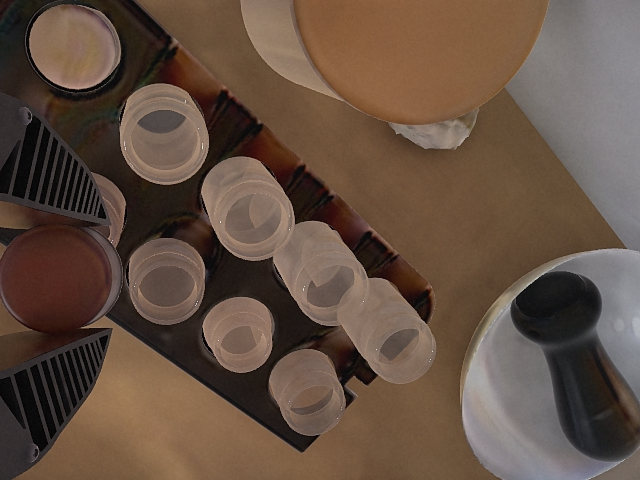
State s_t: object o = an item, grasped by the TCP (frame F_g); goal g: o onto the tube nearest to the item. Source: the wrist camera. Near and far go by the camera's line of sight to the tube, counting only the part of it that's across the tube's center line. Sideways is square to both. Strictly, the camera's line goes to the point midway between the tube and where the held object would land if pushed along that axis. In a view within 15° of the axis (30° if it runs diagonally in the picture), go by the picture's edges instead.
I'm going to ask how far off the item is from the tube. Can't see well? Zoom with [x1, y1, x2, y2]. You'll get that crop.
[0, 150, 190, 340]
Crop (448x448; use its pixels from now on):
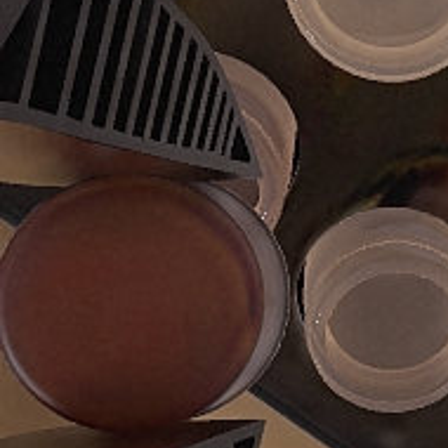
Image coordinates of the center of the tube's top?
[180, 198]
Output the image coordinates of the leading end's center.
[161, 296]
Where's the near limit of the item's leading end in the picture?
[207, 179]
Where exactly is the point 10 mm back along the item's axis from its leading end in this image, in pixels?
[139, 300]
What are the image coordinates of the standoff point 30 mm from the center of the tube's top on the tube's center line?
[155, 272]
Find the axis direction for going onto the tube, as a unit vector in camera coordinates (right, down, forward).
[-0.25, -0.31, 0.92]
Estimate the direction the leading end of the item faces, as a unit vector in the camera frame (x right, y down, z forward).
[-0.14, 0.01, 0.99]
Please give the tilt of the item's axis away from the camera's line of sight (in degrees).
14
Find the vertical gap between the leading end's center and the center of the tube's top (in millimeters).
30.1
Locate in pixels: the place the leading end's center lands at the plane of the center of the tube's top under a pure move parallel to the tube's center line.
[185, 219]
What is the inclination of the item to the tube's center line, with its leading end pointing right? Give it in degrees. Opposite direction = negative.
+13
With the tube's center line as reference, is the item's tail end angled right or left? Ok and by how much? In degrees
13° left
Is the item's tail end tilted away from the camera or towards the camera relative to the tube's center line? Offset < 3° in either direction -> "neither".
towards
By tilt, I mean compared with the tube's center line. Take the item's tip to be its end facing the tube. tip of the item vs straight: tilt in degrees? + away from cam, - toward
+16°
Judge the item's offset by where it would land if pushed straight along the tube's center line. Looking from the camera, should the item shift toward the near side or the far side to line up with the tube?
Near side
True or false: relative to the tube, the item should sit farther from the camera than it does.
False
